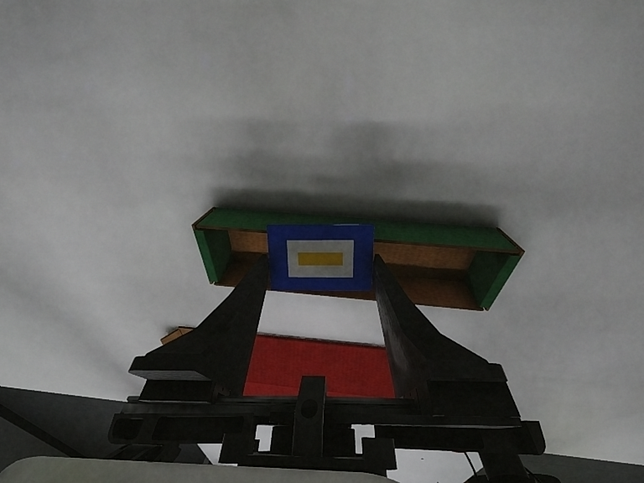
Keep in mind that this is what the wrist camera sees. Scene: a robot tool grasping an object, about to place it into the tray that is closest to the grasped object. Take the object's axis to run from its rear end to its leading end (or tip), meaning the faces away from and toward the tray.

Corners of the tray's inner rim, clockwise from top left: [202, 227], [512, 252], [478, 309], [218, 284]
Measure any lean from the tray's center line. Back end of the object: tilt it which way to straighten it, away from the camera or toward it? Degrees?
Away from the camera, 20°
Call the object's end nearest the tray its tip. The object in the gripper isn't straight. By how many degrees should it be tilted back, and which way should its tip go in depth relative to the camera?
20°, tip toward the camera
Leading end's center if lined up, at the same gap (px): [346, 280]
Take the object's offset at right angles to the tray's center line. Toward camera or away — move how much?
18 mm away from the camera.
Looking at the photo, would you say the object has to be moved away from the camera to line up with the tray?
Yes
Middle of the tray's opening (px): [346, 270]
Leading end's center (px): [320, 257]
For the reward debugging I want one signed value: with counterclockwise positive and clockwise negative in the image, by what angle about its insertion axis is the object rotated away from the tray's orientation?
4°
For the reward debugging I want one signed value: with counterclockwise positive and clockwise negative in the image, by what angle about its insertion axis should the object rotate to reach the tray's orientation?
-4°
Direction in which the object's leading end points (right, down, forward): [0.04, -0.24, 0.97]
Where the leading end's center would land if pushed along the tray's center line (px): [322, 248]
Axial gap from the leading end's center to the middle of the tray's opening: 11 mm
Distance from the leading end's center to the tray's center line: 27 mm
